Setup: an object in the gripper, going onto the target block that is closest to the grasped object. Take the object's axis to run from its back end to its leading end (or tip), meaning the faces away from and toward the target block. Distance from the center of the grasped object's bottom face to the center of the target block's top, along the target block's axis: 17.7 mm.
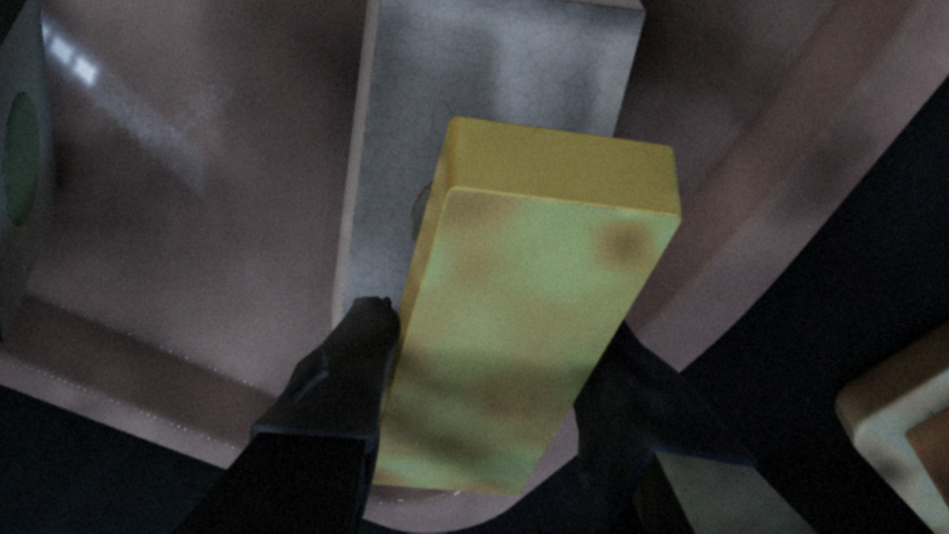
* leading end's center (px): (491, 313)
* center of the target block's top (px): (476, 225)
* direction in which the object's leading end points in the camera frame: [0.00, -0.82, 0.57]
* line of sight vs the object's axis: 59 degrees
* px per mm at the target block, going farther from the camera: 5.7
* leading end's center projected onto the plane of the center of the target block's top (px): (477, 237)
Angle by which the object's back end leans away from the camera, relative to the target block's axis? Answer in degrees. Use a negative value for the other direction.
19
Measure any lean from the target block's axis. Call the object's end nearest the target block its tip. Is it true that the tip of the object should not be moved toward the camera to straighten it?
Yes
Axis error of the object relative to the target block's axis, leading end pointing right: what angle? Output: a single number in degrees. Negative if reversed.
9
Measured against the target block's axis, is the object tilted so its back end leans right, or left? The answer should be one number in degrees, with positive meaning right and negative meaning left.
-9
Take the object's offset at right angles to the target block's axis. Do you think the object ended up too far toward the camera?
No
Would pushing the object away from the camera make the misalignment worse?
Yes
